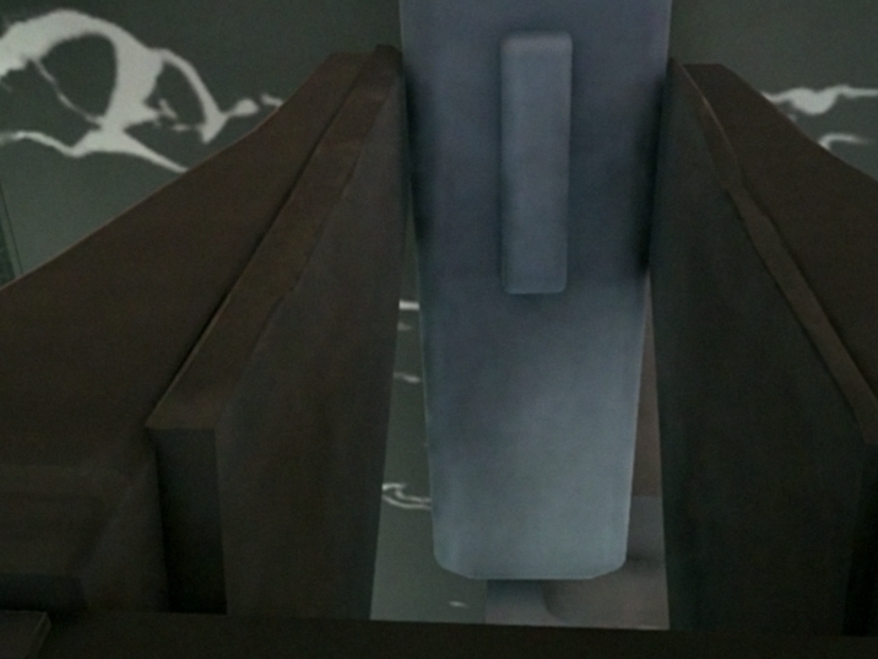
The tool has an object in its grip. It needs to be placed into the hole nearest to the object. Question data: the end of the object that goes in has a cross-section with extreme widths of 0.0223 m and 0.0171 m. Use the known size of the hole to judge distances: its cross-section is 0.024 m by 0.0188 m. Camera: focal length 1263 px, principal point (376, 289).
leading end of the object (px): (527, 538)
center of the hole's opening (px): (641, 557)
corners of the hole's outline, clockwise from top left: (541, 492), (733, 499), (752, 630), (542, 620)
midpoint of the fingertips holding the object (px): (530, 197)
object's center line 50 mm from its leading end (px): (530, 170)
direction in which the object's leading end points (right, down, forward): [0.06, 0.84, 0.54]
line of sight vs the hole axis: 35.9 degrees
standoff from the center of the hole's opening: 3 mm
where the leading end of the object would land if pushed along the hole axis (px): (526, 552)
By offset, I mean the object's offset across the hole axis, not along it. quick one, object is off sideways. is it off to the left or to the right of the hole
to the left
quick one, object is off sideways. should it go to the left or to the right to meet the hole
to the right
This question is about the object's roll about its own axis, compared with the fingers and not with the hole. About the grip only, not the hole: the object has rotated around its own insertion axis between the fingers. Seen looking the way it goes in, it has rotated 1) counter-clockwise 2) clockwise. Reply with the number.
1
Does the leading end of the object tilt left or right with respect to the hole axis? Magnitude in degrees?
right, 1.8 degrees
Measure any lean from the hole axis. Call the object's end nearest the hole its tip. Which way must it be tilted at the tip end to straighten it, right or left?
left
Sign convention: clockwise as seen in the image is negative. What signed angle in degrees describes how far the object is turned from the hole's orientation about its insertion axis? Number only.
2.6
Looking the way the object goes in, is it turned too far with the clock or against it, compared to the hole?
Against it
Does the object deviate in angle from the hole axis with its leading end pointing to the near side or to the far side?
near side
